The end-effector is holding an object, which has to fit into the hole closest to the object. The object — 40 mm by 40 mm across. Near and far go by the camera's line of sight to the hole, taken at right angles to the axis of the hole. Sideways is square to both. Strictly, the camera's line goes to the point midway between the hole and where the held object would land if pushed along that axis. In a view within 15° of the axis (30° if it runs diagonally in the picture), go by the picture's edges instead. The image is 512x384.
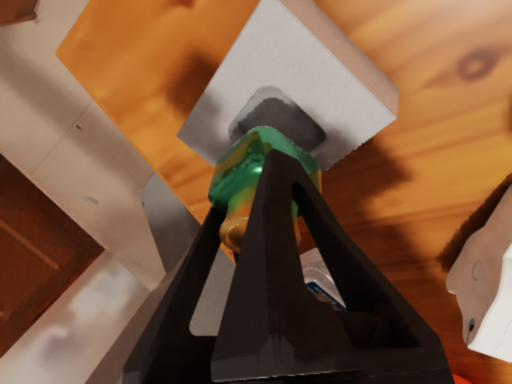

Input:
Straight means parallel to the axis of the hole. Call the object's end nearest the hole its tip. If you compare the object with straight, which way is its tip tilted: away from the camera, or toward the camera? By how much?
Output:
Toward the camera, 3 degrees
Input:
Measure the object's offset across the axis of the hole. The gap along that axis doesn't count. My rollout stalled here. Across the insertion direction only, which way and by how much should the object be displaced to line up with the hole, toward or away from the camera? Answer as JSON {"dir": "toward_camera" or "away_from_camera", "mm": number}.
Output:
{"dir": "toward_camera", "mm": 6}
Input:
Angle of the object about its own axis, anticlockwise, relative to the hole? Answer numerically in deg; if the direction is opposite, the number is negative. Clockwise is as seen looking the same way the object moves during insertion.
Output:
-6
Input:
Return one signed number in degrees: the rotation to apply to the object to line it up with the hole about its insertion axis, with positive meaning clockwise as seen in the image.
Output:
-6
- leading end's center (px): x=266, y=164
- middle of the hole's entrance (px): x=274, y=136
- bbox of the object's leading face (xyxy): [209, 116, 326, 200]
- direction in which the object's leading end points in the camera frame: [0.10, -0.78, 0.62]
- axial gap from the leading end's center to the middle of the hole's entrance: 14 mm
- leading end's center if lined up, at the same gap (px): x=264, y=151
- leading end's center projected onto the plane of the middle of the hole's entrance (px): x=276, y=149
